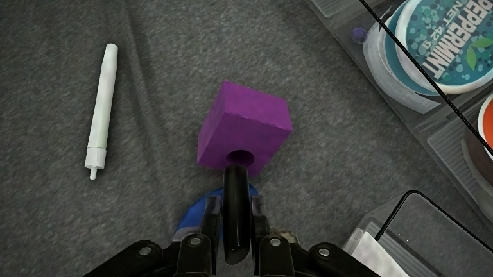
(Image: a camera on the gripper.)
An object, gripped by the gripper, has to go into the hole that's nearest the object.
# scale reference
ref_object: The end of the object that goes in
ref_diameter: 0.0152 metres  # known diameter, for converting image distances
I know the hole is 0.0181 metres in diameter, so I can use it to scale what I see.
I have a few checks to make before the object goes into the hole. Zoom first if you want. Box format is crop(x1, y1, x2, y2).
crop(150, 120, 290, 260)
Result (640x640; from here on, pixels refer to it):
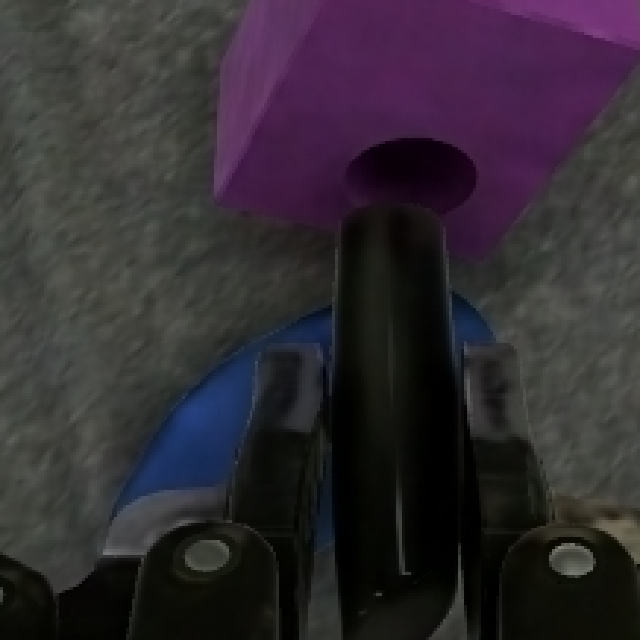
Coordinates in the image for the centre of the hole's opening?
(410, 181)
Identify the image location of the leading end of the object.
(391, 228)
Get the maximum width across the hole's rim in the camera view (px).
133 px
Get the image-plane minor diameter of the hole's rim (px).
83 px
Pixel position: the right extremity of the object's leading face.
(445, 226)
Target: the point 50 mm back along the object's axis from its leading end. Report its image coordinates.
(396, 617)
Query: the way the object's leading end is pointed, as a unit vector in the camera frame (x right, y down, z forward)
[-0.03, -0.80, 0.60]
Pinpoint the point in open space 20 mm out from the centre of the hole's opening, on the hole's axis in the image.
(418, 306)
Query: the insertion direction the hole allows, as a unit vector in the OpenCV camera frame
[-0.07, -0.73, 0.67]
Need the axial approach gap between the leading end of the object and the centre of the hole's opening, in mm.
6.1 mm
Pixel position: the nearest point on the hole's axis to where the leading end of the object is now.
(412, 217)
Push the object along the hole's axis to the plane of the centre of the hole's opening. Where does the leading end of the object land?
(389, 192)
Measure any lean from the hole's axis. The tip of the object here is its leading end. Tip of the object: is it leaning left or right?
Right.
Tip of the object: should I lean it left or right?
Left.
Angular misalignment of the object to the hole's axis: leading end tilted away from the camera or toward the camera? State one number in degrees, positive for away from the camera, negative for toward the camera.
-5
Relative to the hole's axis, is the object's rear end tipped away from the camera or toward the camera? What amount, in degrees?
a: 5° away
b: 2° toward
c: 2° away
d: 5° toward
a
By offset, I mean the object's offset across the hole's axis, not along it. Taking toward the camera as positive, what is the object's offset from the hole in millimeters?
-2.2 mm
